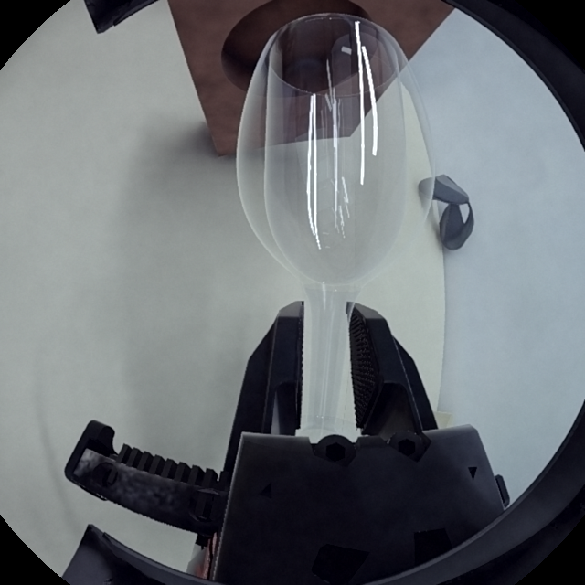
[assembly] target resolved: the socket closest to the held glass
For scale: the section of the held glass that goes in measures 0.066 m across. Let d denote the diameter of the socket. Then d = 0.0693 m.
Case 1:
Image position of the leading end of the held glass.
[333, 61]
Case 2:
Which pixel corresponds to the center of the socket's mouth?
[302, 53]
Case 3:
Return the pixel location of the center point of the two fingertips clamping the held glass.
[325, 306]
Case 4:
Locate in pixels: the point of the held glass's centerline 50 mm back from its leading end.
[335, 160]
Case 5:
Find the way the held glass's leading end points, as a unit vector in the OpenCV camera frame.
[0.04, -0.99, -0.15]
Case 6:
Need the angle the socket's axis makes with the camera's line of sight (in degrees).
46°
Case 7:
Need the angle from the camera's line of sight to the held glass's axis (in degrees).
46°
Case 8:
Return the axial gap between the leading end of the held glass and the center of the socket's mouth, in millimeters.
8.5 mm
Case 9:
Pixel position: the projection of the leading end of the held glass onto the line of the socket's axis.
[307, 66]
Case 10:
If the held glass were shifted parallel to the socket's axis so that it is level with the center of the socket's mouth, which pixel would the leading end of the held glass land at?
[327, 49]
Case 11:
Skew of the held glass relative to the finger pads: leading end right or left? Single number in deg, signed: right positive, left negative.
1
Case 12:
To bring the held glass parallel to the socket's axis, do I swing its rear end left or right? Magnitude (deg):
Right, 15°
